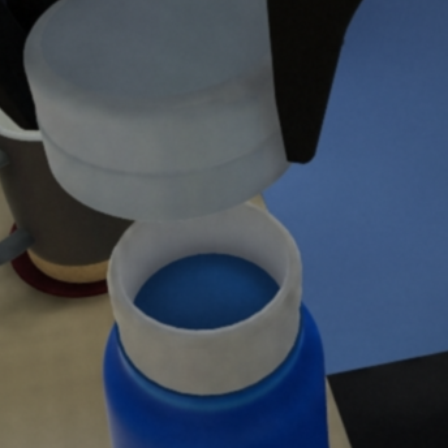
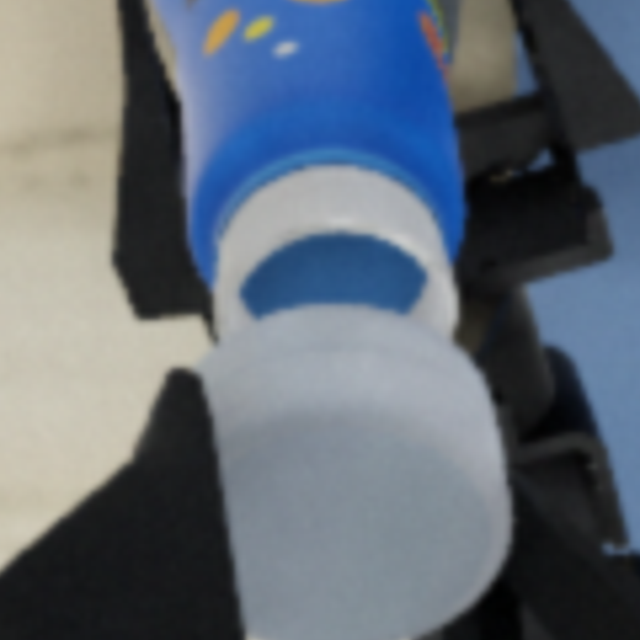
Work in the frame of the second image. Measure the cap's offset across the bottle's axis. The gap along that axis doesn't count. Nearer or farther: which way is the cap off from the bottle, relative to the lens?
Nearer
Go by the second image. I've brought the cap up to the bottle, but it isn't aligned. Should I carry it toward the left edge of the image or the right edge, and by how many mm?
The right edge, 2.2 mm
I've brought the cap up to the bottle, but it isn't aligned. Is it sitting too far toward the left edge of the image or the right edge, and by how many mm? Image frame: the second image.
The left edge, 2.2 mm
